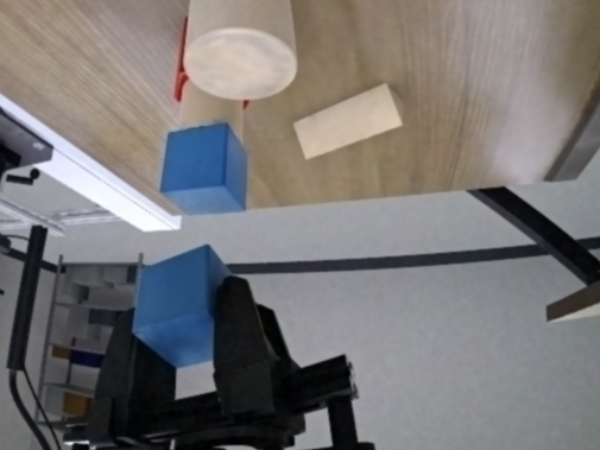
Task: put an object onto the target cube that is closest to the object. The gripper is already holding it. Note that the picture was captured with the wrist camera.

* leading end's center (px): (193, 279)
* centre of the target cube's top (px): (204, 202)
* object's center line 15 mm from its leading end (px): (192, 311)
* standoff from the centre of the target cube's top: 33 mm
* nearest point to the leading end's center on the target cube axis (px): (197, 281)
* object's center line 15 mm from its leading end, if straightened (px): (189, 318)
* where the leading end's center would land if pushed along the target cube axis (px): (200, 198)

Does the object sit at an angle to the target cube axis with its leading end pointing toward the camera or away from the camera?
away

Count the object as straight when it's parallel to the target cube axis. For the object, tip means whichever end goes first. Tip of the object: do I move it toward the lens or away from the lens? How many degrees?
Toward the lens, 28.9°

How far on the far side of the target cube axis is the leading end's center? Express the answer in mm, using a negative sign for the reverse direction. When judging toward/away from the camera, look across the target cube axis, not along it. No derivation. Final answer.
-4

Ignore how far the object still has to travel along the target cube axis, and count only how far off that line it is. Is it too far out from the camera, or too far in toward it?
Too far in toward the camera, 4 mm.

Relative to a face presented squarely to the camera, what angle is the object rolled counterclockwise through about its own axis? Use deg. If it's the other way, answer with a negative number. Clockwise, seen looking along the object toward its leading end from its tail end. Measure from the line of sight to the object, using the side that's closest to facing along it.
29.5

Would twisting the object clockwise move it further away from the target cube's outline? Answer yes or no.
No

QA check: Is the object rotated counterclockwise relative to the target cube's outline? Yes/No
Yes
